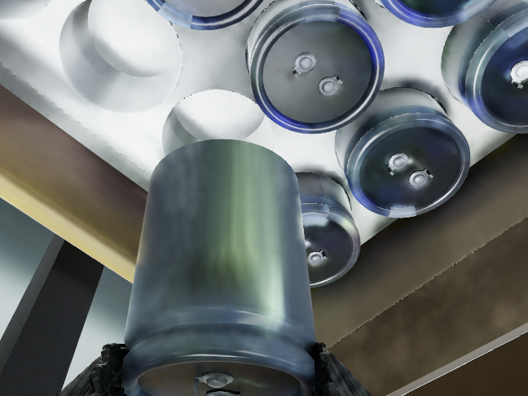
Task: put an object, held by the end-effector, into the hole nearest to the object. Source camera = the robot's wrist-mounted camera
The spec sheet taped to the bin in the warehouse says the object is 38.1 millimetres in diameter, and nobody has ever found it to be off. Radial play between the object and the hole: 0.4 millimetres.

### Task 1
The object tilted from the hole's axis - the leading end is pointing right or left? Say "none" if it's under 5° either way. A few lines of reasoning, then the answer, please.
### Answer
Leading end at (224, 188)
30 mm back along its center line: (221, 295)
If it were straight, that would be at (220, 270)
The difference has a component of 2.8 px right
At about 4.74 px/mm, that's 2.8 / 4.74 = 0.6 mm
Its rear end leans asin(0.6 / 30) = 1° that way, so its leading end points left
Answer: none

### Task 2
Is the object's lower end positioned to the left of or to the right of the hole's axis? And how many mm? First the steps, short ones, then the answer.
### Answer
Leading end at (224, 188), hole at (217, 142)
Gap along the axis ≈ 45.1 mm
Pushed straight in, it lands at (227, 113)
Its miss has a component of 8.1 px right
Scale that way ≈ 2.87 px/mm
Offset = 8.1 / 2.87 = 2.8 mm
Answer: 2.8 mm right

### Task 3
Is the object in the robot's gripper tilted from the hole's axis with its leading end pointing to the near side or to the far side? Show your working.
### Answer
If it were straight, the object would be seen about 34° from end-on
It's seen about 51° from end-on
Its rear end leans 51 - 34 = 17° to the far side, so its leading end points to the near side
Answer: near side

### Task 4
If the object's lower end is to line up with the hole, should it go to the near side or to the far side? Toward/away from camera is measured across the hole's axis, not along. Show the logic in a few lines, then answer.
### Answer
Leading end at (224, 188), hole at (217, 142)
Gap along the axis ≈ 45.1 mm
Pushed straight in, it lands at (227, 113)
Its miss has a component of 28.9 px to the near side
Scale that way ≈ 2.56 px/mm
Offset = 28.9 / 2.56 = 11.3 mm
Answer: far side
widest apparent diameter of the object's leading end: 148 px
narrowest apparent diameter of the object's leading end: 94 px
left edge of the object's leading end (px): (150, 184)
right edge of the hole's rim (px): (273, 145)
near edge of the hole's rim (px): (220, 89)
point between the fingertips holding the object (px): (220, 370)
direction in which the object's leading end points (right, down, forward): [0.01, -0.74, 0.68]
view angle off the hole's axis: 29°
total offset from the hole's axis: 11.6 mm
